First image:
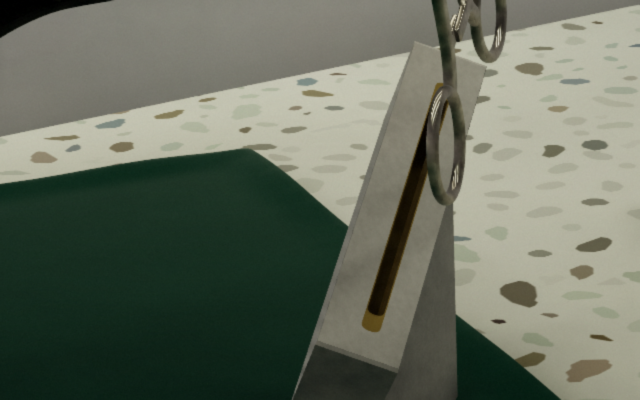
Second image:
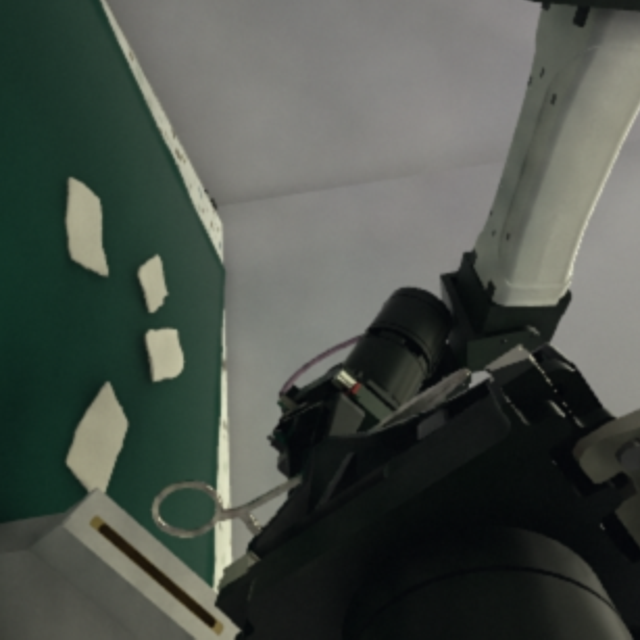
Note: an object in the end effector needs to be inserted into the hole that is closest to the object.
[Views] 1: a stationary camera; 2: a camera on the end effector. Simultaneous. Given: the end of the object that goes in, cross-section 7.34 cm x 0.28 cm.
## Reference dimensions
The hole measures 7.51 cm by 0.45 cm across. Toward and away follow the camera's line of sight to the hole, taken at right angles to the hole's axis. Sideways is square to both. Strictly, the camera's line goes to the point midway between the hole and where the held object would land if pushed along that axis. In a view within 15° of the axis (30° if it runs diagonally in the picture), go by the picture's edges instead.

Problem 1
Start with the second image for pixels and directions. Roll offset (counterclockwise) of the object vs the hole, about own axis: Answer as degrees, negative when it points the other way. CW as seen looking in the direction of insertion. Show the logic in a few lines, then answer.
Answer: Across its leading end, its midline runs from [149, 516] to [245, 615]
Matched to the hole, that would run from [149, 516] to [245, 615]
So it's rolled about 0°
So: 0
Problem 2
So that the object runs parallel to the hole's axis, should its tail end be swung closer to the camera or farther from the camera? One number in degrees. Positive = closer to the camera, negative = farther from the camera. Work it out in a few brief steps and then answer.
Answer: Leading end at [199, 567]
50 mm back along its center line: [292, 498]
If it were straight, that would be at [270, 533]
The difference has a component of 42.9 px farther from the camera
At about 2.0 px/mm, that's 42.9 / 2.0 = 21.4 mm
Its tail end leans asin(21.4 / 50) = 25° that way, so its leading end points closer to the camera
So: 25
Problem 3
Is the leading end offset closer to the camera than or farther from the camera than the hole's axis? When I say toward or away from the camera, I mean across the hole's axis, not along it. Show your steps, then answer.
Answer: The second image: leading end at [199, 567], hole at [159, 576]
The first image: leading end at [478, 117], hole at [409, 200]
Let g be the gap along the axis, d the offset away from the second image's camera, and s the offset downward in the second image
s ≈ 3.9 mm
In the second image it looks 15.1 mm out along the axis: 0.47 g + 0.88 d - 0.01 s = 15.1
In the first image it looks 7.2 mm across the axis (right is positive): -0.9 d + 0.44 s = 7.2
Solving: g = 43.6 mm, d = -6.1 mm
So: Closer
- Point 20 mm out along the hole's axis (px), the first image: [427, 160]
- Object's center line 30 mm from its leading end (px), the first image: [456, 26]
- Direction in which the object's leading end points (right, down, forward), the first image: [0.23, 0.69, 0.69]
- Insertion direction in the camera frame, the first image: [-0.19, 0.53, 0.83]
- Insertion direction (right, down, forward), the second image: [-0.70, 0.52, 0.49]
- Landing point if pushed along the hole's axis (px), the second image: [149, 591]
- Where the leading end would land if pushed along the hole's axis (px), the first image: [434, 209]
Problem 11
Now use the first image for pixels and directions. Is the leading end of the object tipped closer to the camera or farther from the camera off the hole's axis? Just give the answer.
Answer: Closer
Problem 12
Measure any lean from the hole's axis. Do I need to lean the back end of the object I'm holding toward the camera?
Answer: Yes.
